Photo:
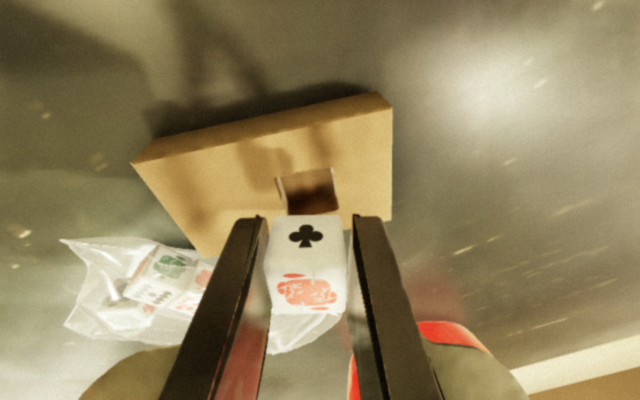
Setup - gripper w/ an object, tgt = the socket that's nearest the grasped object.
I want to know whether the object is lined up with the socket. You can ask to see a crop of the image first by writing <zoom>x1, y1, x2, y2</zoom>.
<zoom>170, 130, 380, 340</zoom>
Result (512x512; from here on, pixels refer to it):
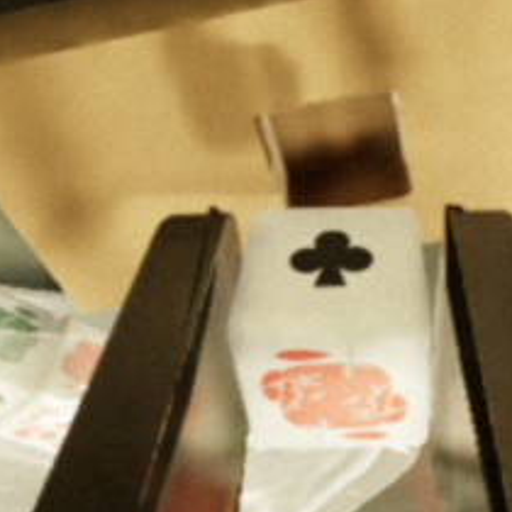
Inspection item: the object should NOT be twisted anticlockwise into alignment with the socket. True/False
False
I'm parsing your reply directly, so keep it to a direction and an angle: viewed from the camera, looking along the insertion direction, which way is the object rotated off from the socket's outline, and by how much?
clockwise 8°
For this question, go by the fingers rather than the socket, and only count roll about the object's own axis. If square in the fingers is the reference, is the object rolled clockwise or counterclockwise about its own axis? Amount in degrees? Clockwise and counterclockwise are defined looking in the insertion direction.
counterclockwise, 2°
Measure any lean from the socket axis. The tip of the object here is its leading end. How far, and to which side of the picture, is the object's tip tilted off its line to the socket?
6° to the right
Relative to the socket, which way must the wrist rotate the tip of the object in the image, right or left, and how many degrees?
Left, 6 degrees
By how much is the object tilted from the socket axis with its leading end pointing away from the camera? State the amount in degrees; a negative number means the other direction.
5
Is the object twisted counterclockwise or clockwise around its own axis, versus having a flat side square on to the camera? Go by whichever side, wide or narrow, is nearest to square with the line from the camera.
counterclockwise
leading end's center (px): (339, 264)
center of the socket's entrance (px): (337, 157)
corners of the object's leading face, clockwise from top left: (252, 204), (416, 199), (416, 316), (273, 320)
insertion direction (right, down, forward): [-0.11, -0.62, 0.78]
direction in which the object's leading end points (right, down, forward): [0.00, -0.56, 0.83]
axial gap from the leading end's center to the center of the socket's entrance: 1.77 cm
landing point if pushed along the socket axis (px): (328, 160)
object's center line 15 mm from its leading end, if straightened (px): (353, 395)
